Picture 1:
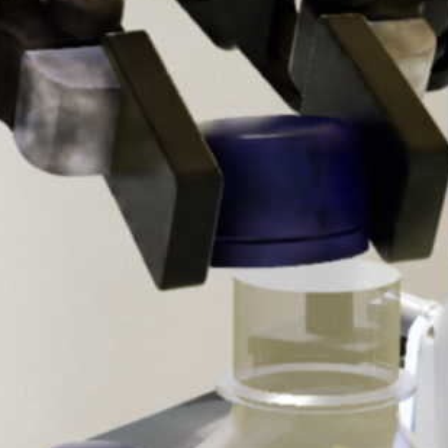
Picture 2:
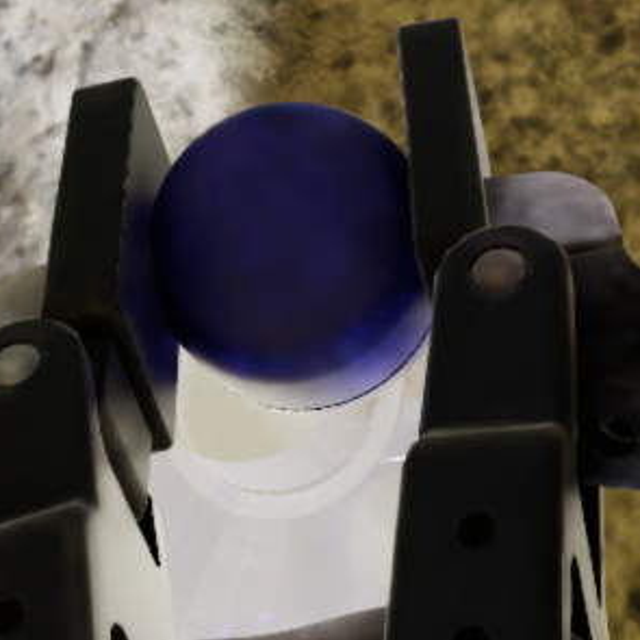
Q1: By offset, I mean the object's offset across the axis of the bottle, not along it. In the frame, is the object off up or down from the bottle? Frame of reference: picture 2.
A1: up

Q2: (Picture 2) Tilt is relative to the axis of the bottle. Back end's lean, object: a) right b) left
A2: a

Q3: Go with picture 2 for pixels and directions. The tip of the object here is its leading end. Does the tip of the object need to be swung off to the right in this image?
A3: Yes.

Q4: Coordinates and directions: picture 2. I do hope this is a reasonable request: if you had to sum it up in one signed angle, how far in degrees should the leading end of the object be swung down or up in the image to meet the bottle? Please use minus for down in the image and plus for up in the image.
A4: -3°

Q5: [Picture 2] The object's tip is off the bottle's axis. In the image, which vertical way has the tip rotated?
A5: Up

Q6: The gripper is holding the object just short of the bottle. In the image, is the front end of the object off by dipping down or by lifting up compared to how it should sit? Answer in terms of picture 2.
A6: up

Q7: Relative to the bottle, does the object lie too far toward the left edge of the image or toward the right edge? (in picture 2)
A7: It lies too far toward the right edge.

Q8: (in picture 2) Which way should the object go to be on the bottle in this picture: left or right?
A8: left

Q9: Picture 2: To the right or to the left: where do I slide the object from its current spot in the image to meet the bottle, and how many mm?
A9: To the left, 9.1 mm
